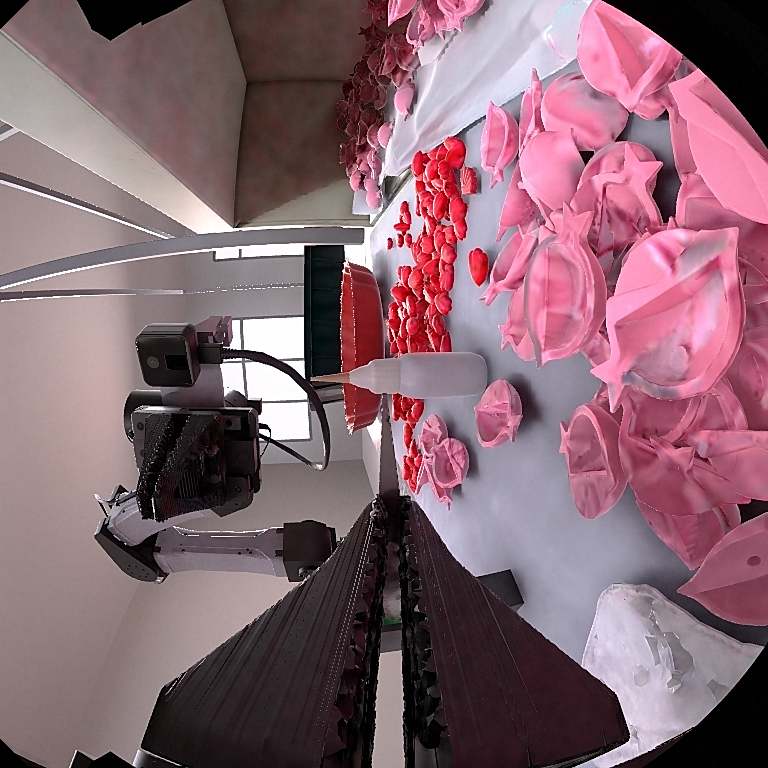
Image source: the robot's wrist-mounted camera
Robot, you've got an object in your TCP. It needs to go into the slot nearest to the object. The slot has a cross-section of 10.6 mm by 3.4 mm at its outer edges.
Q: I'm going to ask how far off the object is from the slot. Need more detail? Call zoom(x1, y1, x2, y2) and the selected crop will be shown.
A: zoom(340, 570, 440, 670)
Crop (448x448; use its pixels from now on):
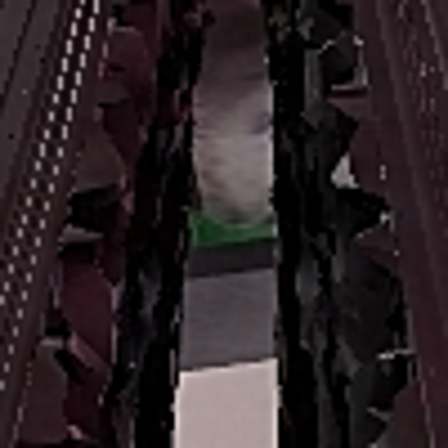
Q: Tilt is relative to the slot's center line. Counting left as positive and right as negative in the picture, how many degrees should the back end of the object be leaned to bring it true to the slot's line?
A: -7°
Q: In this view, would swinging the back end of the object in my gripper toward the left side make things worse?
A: Yes
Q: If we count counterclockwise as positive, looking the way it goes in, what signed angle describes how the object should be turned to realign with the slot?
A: 9°
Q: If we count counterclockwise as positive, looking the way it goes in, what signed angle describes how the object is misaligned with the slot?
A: -9°
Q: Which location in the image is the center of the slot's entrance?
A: (248, 223)
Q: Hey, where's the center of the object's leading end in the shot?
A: (248, 218)
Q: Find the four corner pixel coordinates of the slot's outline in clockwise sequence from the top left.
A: (193, 214), (296, 201), (303, 230), (199, 245)
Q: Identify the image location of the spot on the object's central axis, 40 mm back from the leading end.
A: (239, 42)
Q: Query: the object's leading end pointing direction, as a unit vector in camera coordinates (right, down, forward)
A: [0.04, 0.86, 0.51]
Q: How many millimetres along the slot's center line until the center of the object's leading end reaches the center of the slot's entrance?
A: 2 mm
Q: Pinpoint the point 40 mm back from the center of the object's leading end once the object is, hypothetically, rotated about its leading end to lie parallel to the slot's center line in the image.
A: (294, 57)
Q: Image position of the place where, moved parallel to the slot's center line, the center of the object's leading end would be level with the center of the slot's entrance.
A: (247, 223)
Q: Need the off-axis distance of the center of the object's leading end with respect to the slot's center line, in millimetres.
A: 0 mm
